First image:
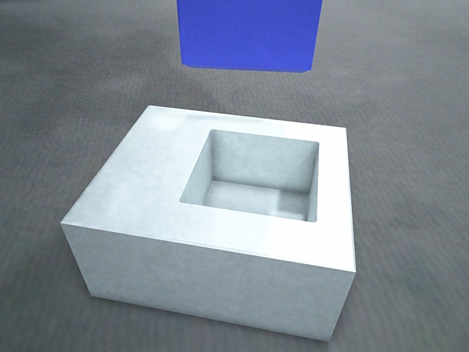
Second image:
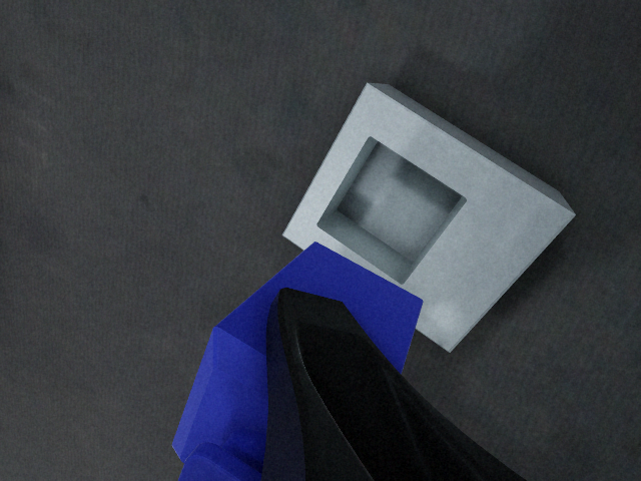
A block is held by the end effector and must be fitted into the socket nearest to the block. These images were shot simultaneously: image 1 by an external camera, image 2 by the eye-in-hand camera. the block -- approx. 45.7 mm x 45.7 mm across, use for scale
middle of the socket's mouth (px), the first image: (256, 168)
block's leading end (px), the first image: (248, 47)
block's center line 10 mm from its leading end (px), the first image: (249, 22)
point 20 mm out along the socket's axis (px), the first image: (259, 125)
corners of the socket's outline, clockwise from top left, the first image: (211, 128), (319, 141), (316, 223), (178, 202)
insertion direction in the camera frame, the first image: [-0.02, 0.76, 0.65]
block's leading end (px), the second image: (345, 314)
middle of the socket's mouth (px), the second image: (386, 213)
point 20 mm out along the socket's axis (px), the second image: (376, 226)
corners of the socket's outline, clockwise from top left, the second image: (369, 135), (468, 199), (402, 285), (315, 225)
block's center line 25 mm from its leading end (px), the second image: (323, 347)
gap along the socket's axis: 35.0 mm
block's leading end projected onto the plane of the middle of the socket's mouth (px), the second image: (367, 280)
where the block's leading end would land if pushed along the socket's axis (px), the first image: (245, 122)
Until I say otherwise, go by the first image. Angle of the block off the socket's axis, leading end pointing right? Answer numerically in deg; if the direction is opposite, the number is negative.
0
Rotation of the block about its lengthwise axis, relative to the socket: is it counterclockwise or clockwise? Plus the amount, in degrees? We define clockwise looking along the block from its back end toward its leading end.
counterclockwise, 7 degrees
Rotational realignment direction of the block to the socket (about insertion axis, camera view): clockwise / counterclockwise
clockwise
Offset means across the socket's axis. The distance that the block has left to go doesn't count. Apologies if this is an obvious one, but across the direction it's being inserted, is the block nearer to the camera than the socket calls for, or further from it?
further
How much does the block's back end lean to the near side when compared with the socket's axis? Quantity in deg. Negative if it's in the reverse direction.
0
